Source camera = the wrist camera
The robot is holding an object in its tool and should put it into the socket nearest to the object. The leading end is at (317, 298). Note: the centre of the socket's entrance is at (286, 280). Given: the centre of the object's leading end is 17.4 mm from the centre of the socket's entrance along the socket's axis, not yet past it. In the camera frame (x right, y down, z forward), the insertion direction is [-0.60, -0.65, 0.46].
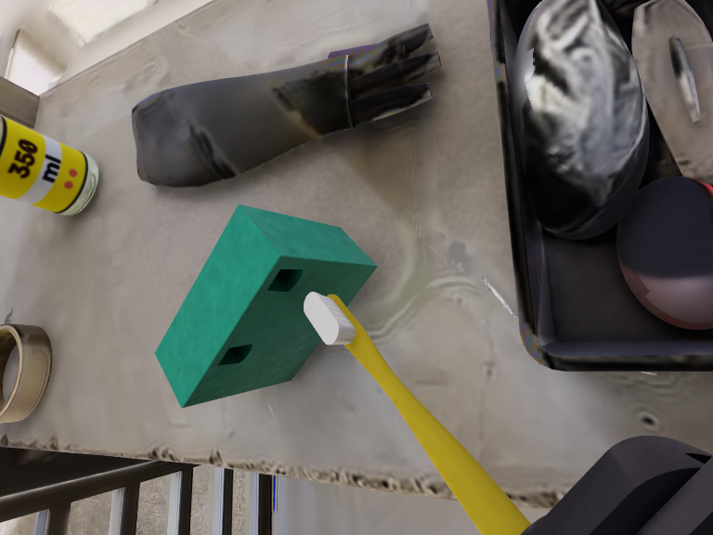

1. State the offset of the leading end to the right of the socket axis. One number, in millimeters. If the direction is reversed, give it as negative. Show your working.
Leading end at (317, 298), socket at (286, 280)
Gap along the axis ≈ 17.4 mm
Pushed straight in, it lands at (297, 273)
Its miss has a component of 12.8 px right
Scale that way ≈ 2.17 px/mm
Offset = 12.8 / 2.17 = 5.9 mm
=> +5.9
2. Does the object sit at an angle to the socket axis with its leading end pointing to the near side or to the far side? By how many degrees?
19° to the far side
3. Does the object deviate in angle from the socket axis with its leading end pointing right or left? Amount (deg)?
2° right
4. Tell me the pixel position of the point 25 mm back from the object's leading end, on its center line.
(343, 333)
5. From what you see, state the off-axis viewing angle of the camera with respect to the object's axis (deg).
44
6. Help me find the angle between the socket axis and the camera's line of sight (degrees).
57
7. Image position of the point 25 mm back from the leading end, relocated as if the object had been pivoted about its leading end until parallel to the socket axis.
(351, 339)
